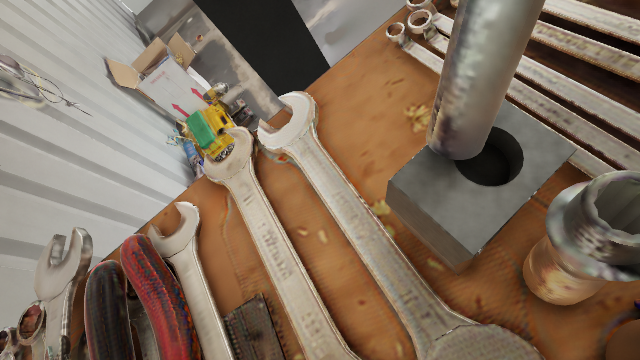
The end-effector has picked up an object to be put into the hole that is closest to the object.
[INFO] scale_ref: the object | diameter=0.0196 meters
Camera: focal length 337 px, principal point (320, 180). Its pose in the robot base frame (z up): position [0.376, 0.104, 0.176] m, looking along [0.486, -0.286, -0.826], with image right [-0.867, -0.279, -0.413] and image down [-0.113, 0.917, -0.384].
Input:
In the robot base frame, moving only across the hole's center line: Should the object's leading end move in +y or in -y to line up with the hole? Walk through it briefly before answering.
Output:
Move right ≈ 11.4 mm, along [-0.92, -0.28, -0.28]
Move down in the image ≈ 5.3 mm, along [-0.27, 0.96, -0.08]
y: 11.4 × -0.28 + 5.3 × 0.96 = 1.9 mm
So: +y

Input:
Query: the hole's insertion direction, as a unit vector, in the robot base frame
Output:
[0.30, 0.00, -0.96]

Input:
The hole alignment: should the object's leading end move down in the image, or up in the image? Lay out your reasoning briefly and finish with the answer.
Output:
Leading end at (454, 139), hole at (487, 154)
Gap along the axis ≈ 3.4 mm
Pushed straight in, it lands at (452, 143)
Its miss has a component of 13.7 px up in the image
Scale that way ≈ 2.56 px/mm
Offset = 13.7 / 2.56 = 5.4 mm
So: down

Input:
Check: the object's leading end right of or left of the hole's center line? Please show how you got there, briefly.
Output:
Leading end at (454, 139), hole at (487, 154)
Gap along the axis ≈ 3.4 mm
Pushed straight in, it lands at (452, 143)
Its miss has a component of 33.2 px left
Scale that way ≈ 2.92 px/mm
Offset = 33.2 / 2.92 = 11.4 mm
So: left

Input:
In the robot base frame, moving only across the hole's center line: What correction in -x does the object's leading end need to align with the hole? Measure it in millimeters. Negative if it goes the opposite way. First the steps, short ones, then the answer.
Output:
Move right ≈ 11.4 mm, along [-0.92, -0.28, -0.28]
Move down in the image ≈ 5.3 mm, along [-0.27, 0.96, -0.08]
x: 11.4 × -0.92 + 5.3 × -0.27 = -11.9 mm
So: 11.9

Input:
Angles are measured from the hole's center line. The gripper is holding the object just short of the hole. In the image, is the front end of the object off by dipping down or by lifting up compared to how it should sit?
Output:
down

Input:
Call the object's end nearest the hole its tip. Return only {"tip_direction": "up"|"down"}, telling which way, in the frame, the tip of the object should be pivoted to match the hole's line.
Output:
{"tip_direction": "up"}

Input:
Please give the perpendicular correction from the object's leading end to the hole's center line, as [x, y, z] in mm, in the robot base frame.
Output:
[-11.9, 1.9, -3.7]

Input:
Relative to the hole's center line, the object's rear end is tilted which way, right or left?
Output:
right

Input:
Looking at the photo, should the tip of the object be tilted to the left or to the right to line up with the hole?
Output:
To the right.

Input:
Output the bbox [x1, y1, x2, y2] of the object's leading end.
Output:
[425, 120, 484, 159]

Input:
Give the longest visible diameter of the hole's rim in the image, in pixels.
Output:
72 px

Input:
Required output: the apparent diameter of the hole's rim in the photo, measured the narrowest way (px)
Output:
60 px

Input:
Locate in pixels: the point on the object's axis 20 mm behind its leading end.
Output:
(469, 93)

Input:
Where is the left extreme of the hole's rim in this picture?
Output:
(452, 156)

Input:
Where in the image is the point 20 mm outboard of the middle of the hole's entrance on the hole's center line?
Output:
(509, 128)

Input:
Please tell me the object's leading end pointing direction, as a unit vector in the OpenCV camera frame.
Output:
[0.08, 0.61, 0.79]

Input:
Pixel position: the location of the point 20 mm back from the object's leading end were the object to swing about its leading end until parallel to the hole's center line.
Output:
(470, 109)

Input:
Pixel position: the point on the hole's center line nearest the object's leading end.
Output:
(490, 150)
